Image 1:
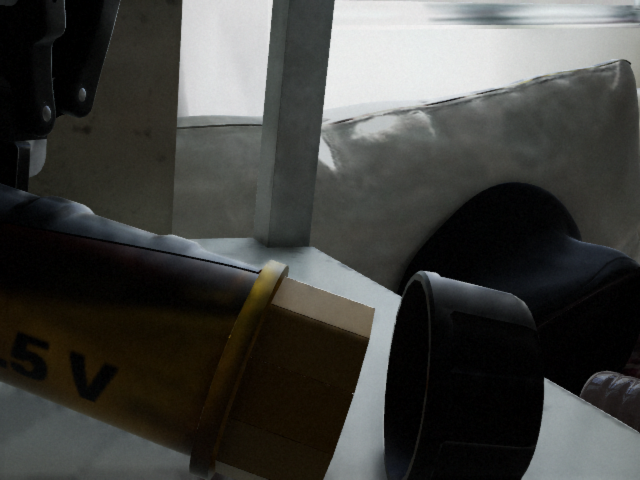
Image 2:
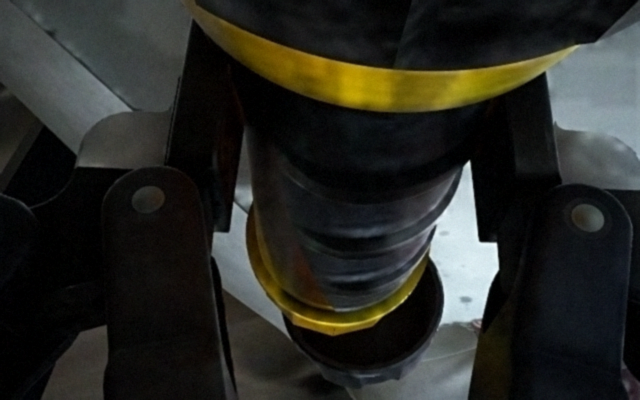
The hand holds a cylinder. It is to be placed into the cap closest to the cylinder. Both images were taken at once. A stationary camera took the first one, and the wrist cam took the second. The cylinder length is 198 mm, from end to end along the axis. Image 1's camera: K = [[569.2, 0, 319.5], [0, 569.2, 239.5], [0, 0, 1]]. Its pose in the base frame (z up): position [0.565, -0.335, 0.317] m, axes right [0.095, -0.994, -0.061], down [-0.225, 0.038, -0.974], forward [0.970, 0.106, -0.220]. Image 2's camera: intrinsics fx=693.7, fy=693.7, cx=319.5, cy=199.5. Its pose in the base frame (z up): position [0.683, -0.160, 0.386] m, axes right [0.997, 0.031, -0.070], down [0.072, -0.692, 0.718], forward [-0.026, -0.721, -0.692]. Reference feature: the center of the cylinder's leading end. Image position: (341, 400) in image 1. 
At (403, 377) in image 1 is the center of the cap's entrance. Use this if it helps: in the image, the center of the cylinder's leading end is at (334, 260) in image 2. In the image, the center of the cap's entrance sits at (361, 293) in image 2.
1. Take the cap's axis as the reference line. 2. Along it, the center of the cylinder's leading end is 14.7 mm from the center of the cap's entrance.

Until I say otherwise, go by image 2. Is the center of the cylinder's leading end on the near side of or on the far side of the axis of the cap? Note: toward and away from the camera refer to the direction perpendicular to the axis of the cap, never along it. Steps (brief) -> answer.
Image 2: leading end at (334, 260), cap at (361, 293)
Image 1: leading end at (341, 400), cap at (403, 377)
Let g be the gap along the axis, d the offset away from image 2's camera, and s the offset to the right in image 2
s ≈ -7.8 mm
In image 2 it looks 10.2 mm out along the axis: 0.42 g + 0.91 d + 0.04 s = 10.2
In image 1 it looks 13.3 mm out along the axis: 0.98 g + 0.06 d + 0.18 s = 13.3
Solving: g = 14.7 mm, d = 4.8 mm
Final answer: far side
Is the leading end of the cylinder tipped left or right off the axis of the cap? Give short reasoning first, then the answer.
Leading end at (334, 260)
50 mm back along its center line: (343, 197)
If it were straight, that would be at (324, 166)
The difference has a component of 17.6 px right
At about 4.14 px/mm, that's 17.6 / 4.14 = 4.3 mm
Its back end leans asin(4.3 / 50) = 5° that way, so its leading end points left
Final answer: left
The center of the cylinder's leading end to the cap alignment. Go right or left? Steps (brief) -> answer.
Leading end at (334, 260), cap at (361, 293)
Gap along the axis ≈ 14.7 mm
Pushed straight in, it lands at (336, 281)
Its miss has a component of 24.2 px left
Scale that way ≈ 3.12 px/mm
Offset = 24.2 / 3.12 = 7.8 mm
Final answer: right
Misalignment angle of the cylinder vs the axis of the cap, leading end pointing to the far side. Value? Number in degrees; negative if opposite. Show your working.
Leading end at (334, 260)
50 mm back along its center line: (343, 197)
If it were straight, that would be at (324, 166)
The difference has a component of 30.4 px to the near side
At about 3.44 px/mm, that's 30.4 / 3.44 = 8.8 mm
Its back end leans asin(8.8 / 50) = 10° that way, so its leading end points to the far side
Final answer: 10
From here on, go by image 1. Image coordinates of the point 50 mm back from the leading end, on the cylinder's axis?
(137, 328)
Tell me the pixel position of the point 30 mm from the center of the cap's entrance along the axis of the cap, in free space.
(280, 359)
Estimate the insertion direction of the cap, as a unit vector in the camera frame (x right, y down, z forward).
[0.99, 0.14, 0.02]
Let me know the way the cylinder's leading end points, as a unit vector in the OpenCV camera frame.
[0.94, 0.33, -0.04]
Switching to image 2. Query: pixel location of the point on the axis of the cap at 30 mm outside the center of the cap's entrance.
(359, 248)
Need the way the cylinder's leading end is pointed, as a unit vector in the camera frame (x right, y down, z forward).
[-0.03, 0.38, 0.92]
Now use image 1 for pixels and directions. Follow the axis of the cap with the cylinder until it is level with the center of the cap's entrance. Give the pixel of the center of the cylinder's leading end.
(405, 409)
